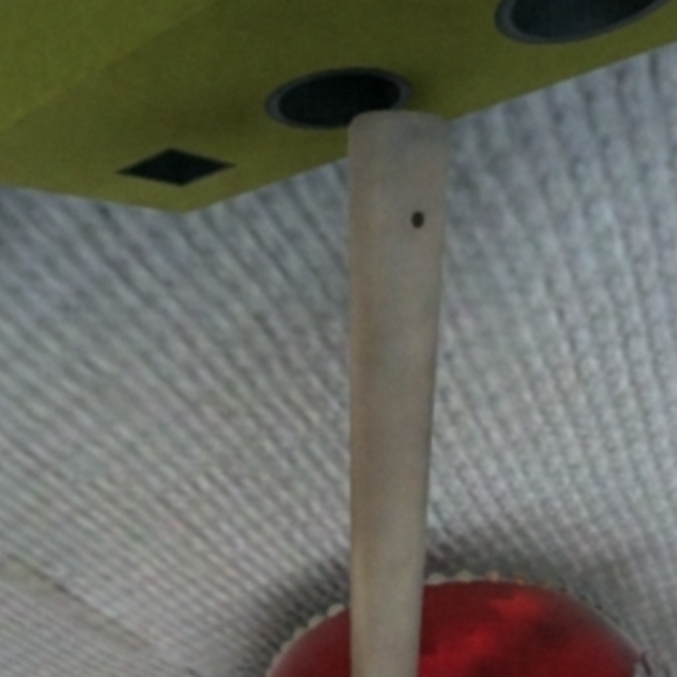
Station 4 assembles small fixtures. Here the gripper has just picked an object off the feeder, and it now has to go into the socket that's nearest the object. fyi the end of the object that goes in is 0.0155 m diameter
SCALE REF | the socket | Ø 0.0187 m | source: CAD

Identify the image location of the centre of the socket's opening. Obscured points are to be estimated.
x=339, y=101

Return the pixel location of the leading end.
x=399, y=114

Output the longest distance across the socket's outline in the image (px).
123

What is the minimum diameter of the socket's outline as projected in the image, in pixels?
49

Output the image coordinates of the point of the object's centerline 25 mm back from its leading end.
x=394, y=305

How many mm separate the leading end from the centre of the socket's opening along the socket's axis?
3.3 mm

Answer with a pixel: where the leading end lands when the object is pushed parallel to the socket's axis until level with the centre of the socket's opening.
x=397, y=86

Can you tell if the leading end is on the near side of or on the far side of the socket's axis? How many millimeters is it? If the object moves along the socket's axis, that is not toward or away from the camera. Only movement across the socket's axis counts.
2.6 mm to the near side

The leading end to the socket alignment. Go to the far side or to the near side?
Far side

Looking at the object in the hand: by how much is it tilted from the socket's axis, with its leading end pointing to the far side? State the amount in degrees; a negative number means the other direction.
-10

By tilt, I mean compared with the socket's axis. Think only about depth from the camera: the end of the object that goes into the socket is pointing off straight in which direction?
Toward the camera

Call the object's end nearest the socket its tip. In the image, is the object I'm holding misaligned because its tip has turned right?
Yes

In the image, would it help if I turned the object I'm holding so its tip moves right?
No

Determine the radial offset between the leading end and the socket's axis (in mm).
9.2

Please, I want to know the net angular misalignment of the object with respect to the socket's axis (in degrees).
12
